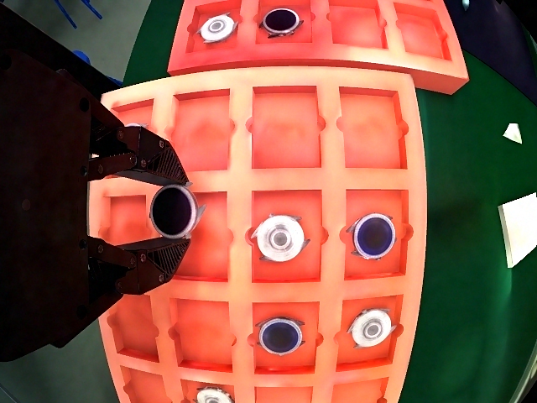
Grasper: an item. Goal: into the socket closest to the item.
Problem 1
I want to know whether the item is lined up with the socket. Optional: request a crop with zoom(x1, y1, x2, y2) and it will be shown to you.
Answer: zoom(90, 120, 350, 380)
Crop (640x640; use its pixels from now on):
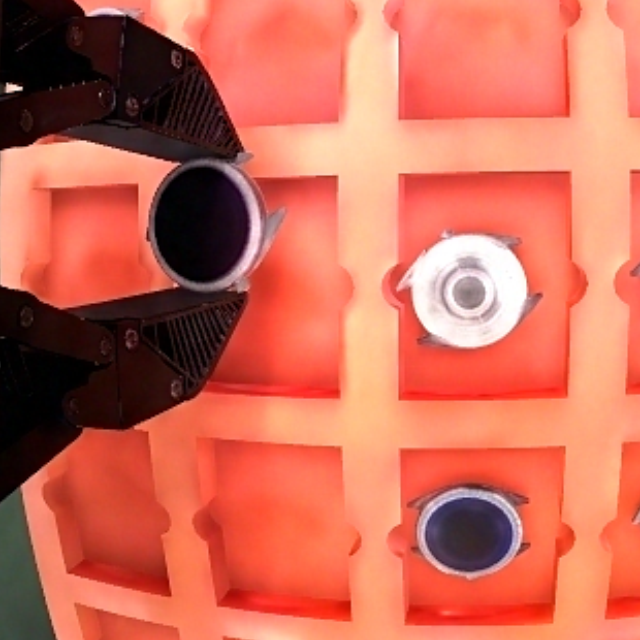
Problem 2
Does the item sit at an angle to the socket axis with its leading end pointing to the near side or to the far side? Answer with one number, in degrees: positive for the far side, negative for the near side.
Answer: -4.2
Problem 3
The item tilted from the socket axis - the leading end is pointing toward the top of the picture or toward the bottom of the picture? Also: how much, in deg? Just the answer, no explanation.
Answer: 2.0° down
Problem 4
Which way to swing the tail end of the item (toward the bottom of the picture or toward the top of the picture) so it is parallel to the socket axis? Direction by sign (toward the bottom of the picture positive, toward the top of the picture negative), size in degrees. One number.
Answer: +2.0
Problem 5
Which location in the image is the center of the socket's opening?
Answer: [259, 289]
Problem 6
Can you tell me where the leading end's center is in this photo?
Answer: [215, 225]
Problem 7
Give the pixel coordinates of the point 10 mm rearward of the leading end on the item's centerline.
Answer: [200, 224]
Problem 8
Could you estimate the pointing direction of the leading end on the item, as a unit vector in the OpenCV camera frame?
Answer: [0.16, 0.05, 0.99]
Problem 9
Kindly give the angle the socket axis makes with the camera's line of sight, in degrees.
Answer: 22.2
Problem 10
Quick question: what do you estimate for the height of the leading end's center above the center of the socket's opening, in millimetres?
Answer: 29.2
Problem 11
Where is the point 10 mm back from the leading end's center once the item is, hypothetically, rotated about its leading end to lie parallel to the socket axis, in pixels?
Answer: [202, 225]
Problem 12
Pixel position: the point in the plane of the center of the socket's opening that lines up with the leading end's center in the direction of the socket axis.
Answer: [249, 224]
